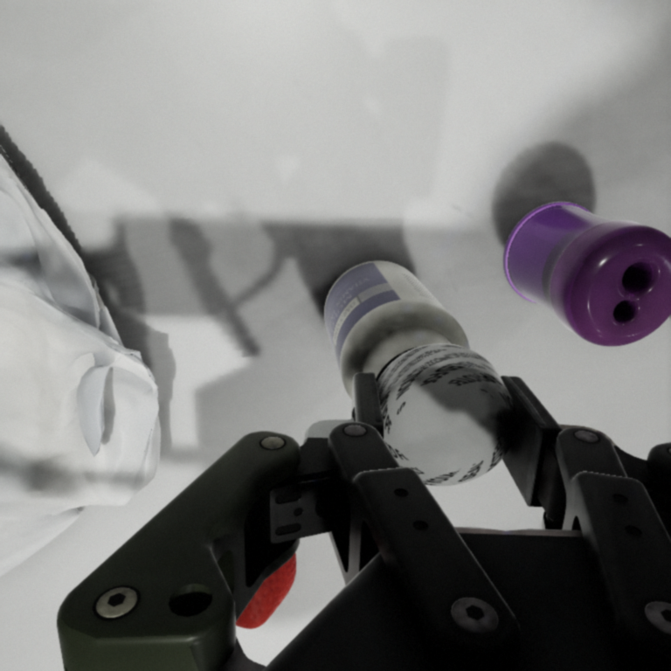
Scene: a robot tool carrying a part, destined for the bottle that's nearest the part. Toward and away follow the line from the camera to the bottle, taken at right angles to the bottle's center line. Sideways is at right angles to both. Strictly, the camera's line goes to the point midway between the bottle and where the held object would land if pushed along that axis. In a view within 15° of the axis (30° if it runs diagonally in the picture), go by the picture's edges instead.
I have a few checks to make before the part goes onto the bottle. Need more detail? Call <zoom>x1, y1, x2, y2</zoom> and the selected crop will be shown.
<zoom>320, 280, 550, 510</zoom>
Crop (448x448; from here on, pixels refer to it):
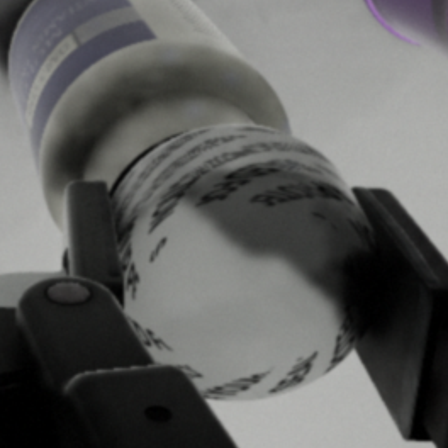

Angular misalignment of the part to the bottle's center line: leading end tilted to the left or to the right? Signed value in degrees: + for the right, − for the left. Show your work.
Leading end at (226, 234)
10 mm back along its center line: (237, 268)
If it were straight, that would be at (246, 267)
The difference has a component of 8.8 px to the left
At about 6.79 px/mm, that's 8.8 / 6.79 = 1.3 mm
Its tail end leans asin(1.3 / 10) = 7° that way, so its leading end points to the right
Final answer: 7

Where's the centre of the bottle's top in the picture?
(201, 223)

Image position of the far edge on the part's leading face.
(279, 325)

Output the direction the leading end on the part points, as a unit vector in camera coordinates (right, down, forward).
[0.01, -0.40, 0.92]

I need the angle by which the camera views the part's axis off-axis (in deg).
32

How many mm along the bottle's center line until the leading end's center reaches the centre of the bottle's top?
6.5 mm
